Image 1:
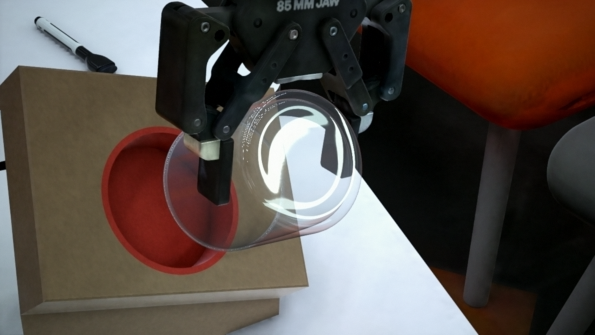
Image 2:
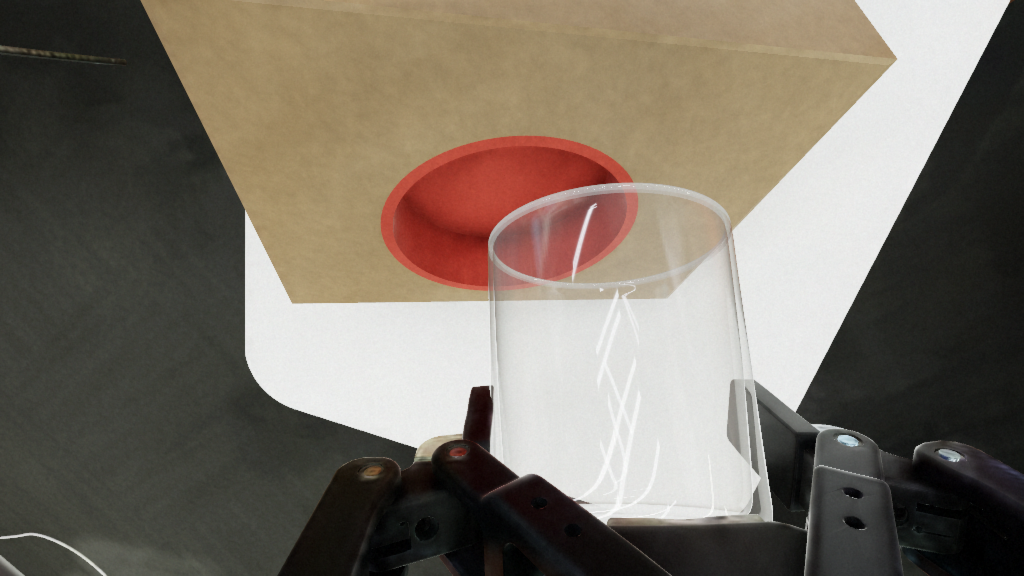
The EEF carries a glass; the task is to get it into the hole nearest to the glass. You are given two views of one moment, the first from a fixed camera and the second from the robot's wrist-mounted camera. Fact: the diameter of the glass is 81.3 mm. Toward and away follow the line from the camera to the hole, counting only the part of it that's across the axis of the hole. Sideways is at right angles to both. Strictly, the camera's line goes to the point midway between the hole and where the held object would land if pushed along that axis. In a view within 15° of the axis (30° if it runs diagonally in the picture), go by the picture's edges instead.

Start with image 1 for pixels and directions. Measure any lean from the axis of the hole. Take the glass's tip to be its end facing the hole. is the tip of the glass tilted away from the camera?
yes
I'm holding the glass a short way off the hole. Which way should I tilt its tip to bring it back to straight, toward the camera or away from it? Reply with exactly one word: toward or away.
toward
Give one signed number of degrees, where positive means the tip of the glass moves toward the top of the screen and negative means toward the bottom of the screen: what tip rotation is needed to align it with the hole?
-7
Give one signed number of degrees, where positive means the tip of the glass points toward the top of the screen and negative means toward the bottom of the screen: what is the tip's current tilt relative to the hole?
7
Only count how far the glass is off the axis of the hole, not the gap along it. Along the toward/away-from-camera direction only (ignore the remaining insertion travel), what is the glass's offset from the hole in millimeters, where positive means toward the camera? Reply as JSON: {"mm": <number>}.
{"mm": -30.8}
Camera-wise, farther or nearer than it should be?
Farther
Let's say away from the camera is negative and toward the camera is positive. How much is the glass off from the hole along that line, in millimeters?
-30.8 mm
